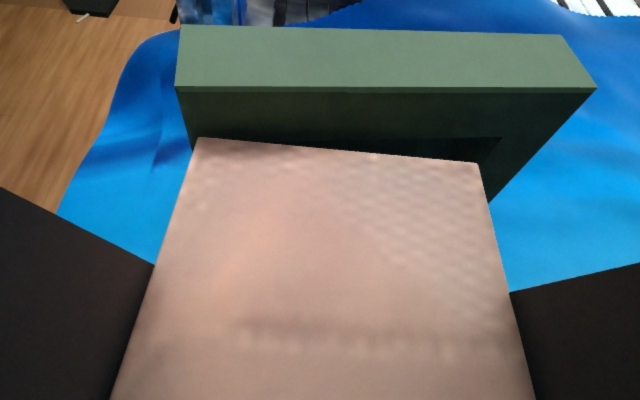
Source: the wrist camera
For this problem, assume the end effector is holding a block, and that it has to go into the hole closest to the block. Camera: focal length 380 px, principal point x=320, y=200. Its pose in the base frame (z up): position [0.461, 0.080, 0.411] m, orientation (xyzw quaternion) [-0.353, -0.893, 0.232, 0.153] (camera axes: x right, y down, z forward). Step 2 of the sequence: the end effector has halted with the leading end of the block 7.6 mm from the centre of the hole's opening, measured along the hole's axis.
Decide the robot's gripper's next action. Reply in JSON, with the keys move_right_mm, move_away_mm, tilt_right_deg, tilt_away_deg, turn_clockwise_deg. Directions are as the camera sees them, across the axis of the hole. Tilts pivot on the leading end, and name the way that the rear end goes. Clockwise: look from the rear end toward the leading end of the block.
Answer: {"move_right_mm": 9.8, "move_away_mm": 7.3, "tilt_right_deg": 9, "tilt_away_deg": 6, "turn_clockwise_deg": 1}
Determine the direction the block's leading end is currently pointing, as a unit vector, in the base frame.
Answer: [-0.75, -0.66, -0.06]
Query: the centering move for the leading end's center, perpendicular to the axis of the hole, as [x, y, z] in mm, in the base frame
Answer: [-8.8, 6.9, -4.8]
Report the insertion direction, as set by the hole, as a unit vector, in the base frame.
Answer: [-0.62, -0.79, 0.00]
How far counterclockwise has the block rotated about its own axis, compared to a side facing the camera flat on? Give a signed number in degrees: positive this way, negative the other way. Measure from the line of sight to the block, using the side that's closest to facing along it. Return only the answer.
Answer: -4
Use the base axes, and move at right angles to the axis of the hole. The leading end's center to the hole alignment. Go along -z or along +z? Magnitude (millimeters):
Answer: -z, 4.8 mm
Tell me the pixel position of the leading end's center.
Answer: x=325, y=224
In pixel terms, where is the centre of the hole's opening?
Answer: x=358, y=207
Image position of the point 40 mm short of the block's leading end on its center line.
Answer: x=316, y=389
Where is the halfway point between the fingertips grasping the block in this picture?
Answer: x=318, y=313
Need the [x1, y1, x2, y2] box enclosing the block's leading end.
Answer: [196, 134, 478, 279]
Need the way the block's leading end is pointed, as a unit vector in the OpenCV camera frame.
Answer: [0.06, -0.81, 0.58]
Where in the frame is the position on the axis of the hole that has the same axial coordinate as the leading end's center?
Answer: x=362, y=230
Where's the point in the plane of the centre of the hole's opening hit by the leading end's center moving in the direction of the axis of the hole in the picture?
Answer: x=322, y=200
